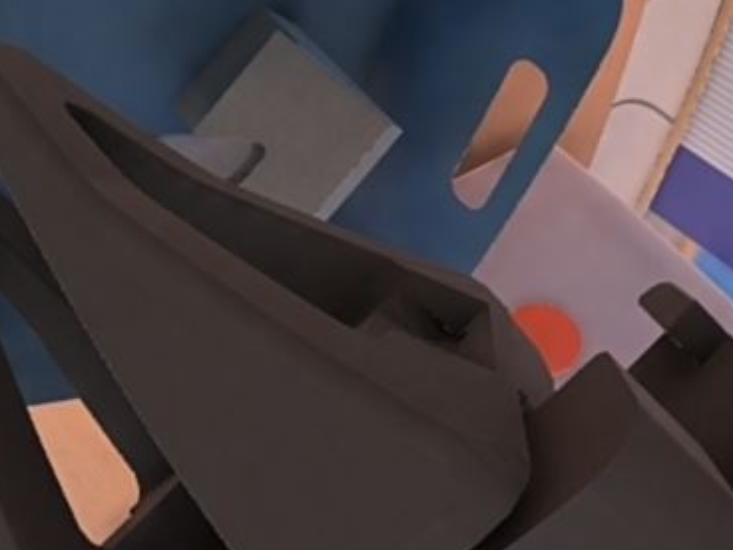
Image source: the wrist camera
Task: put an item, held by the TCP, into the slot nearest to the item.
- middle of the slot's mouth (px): (245, 164)
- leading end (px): (238, 159)
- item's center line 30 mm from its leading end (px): (197, 159)
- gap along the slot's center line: 34 mm
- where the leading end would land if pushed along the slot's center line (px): (271, 161)
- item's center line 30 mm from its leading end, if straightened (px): (199, 157)
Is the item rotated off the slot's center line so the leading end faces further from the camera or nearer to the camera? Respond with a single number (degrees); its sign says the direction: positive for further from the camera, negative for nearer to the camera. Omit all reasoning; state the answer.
-1
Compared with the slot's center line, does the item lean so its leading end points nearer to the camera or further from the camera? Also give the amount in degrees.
nearer, 1 degree
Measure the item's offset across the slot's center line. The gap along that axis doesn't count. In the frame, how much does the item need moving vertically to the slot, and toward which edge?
1 mm, toward the bottom edge
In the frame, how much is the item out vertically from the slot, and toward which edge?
1 mm, toward the top edge
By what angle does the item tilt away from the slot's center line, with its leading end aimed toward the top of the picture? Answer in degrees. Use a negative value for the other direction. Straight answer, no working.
+1
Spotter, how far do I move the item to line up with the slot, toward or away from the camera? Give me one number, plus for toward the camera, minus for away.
-8 mm
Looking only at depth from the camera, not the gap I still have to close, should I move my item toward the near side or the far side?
Toward the far side.
